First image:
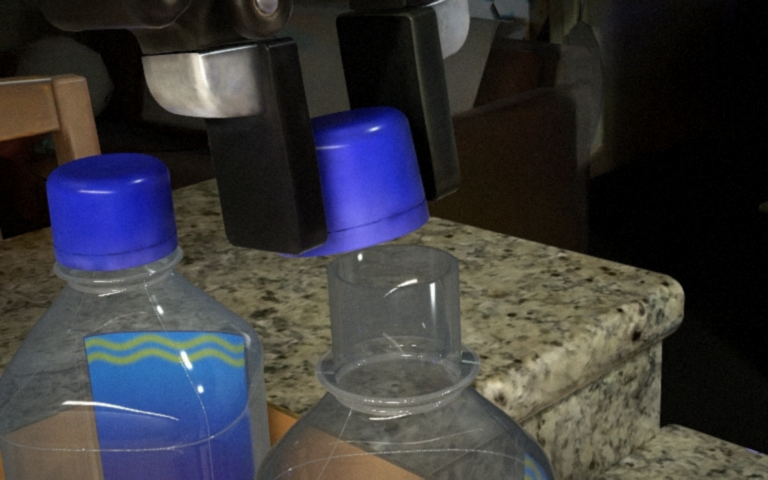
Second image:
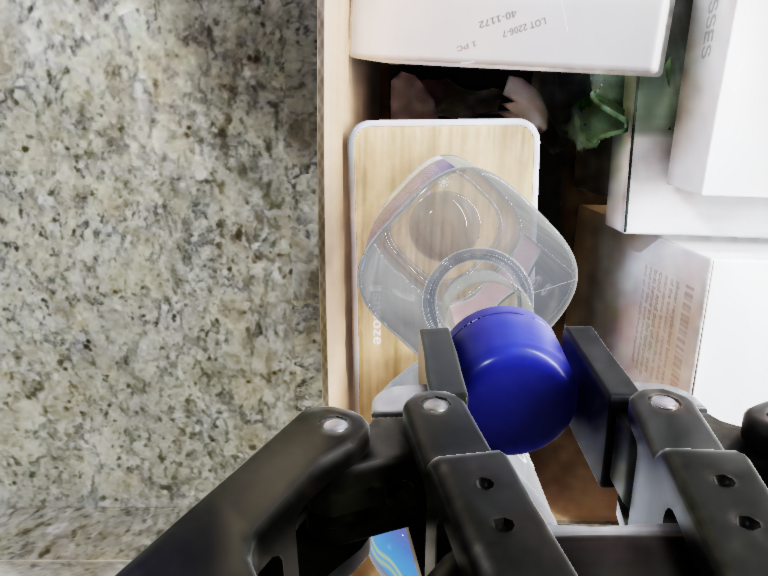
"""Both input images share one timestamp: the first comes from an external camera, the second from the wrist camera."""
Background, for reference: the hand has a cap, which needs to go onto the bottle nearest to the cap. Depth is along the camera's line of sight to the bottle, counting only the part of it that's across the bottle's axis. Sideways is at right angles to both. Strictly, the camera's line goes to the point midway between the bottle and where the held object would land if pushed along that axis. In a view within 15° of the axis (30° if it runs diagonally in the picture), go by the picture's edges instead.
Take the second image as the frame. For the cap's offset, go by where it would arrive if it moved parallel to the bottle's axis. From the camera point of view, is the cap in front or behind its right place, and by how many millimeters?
Behind, 8.4 mm
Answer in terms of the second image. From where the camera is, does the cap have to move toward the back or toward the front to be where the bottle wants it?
front
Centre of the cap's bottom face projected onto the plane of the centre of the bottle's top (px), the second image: [496, 351]
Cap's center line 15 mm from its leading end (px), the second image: [509, 390]
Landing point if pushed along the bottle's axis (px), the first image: [353, 261]
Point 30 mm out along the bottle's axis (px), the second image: [503, 361]
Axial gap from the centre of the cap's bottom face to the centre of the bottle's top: 5.6 mm
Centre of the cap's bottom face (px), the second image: [499, 358]
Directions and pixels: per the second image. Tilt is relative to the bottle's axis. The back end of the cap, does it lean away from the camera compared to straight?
Yes
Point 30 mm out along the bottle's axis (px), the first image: [385, 112]
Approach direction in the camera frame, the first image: [0.05, 0.94, 0.33]
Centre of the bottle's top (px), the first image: [392, 266]
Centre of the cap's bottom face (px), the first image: [352, 233]
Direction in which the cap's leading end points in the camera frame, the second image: [-0.01, -0.41, 0.91]
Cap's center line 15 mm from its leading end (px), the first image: [335, 158]
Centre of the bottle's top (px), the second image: [486, 322]
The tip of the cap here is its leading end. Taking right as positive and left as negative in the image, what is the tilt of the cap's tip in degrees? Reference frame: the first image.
9°
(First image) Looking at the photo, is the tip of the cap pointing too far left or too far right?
It's pointing too far right.
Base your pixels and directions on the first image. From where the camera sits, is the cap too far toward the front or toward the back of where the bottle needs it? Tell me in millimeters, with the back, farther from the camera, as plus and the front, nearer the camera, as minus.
+4.0 mm
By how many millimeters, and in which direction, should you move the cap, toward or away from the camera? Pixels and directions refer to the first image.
4.0 mm toward the camera
